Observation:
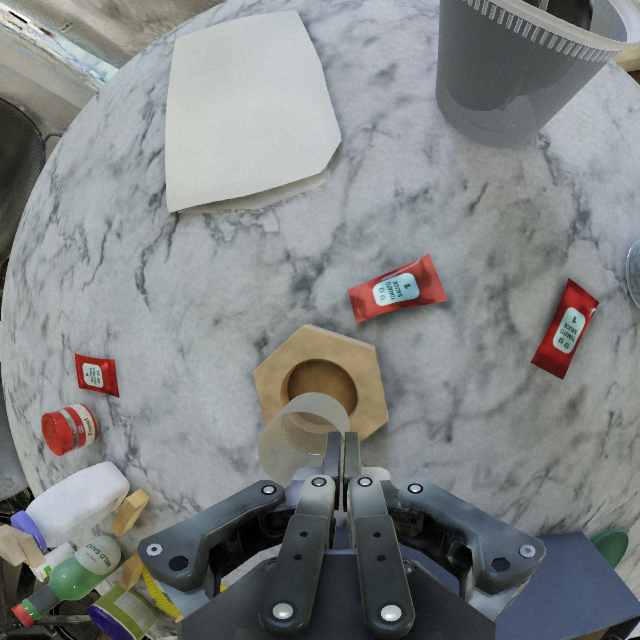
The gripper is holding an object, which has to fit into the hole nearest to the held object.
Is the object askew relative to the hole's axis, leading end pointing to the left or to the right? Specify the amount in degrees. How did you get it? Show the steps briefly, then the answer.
Leading end at x=315, y=424
30 mm back along its center line: x=307, y=441
If it were straight, that would be at x=304, y=442
The difference has a component of 3.3 px to the right
At about 1.78 px/mm, that's 3.3 / 1.78 = 1.9 mm
Its back end leans asin(1.9 / 30) = 4° that way, so its leading end points to the left
Answer: Left, 4°
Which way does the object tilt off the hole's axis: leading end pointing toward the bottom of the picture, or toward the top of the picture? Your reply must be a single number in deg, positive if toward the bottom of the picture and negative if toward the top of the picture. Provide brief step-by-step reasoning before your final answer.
Leading end at x=315, y=424
30 mm back along its center line: x=307, y=441
If it were straight, that would be at x=304, y=442
The difference has a component of 1.1 px toward the top of the picture
At about 1.63 px/mm, that's 1.1 / 1.63 = 0.7 mm
Its back end leans asin(0.7 / 30) = 1° that way, so its leading end points toward the bottom of the picture
Answer: 1
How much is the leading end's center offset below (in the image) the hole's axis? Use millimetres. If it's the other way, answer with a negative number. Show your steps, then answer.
Leading end at x=315, y=424, hole at x=318, y=397
Gap along the axis ≈ 2.8 mm
Pushed straight in, it lands at x=316, y=422
Its miss has a component of 25.5 px toward the bottom of the picture
Scale that way ≈ 1.47 px/mm
Offset = 25.5 / 1.47 = 17.3 mm
Answer: 17.3
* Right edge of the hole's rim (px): x=357, y=399
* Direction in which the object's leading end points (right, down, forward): [0.13, 0.00, 0.99]
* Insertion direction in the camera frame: [0.19, -0.03, 0.98]
